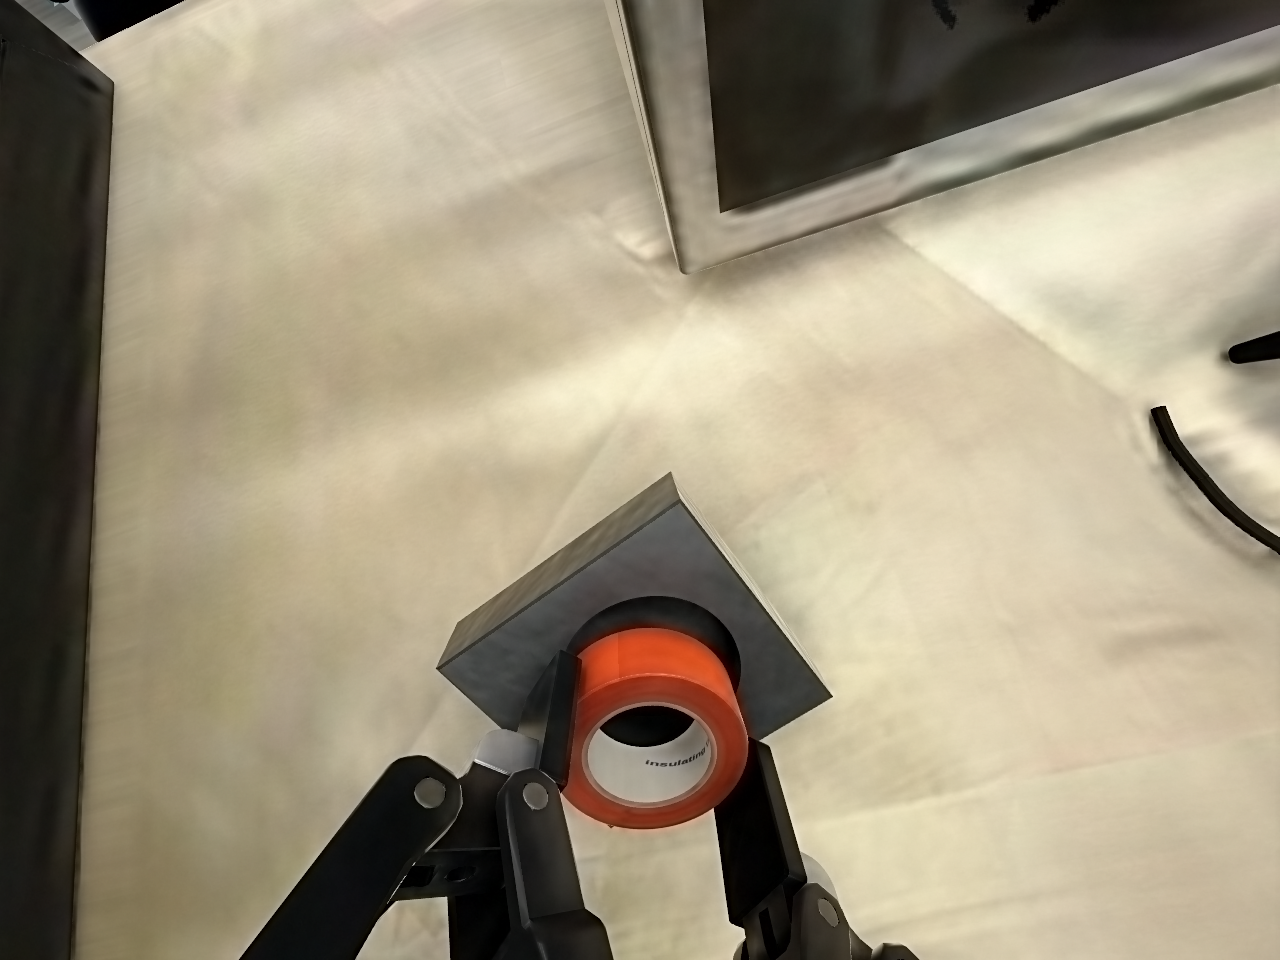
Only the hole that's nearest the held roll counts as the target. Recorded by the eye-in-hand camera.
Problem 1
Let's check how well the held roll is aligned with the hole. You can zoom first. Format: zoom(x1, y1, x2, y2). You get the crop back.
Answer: zoom(520, 500, 850, 830)
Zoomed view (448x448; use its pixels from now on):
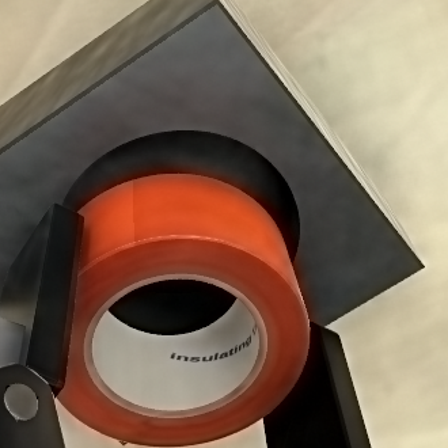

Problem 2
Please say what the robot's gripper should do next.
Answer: Shift the held roll 3.0 mm to the right and 6.6 mm toward the viewer. Then guide it straight in.

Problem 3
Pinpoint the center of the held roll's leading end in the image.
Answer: [169, 275]

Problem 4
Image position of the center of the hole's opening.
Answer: [179, 237]

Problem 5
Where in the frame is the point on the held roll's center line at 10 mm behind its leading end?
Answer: [173, 311]

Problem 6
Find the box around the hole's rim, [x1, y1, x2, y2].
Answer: [56, 131, 299, 331]

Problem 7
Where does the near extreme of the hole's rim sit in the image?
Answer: [170, 130]

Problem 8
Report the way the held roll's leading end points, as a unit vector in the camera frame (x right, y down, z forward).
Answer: [-0.06, -0.32, 0.94]

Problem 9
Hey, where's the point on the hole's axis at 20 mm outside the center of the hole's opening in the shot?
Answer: [187, 307]

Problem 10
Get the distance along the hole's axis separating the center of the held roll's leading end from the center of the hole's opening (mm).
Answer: 3.9

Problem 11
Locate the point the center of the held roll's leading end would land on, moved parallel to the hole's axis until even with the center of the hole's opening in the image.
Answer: [168, 263]
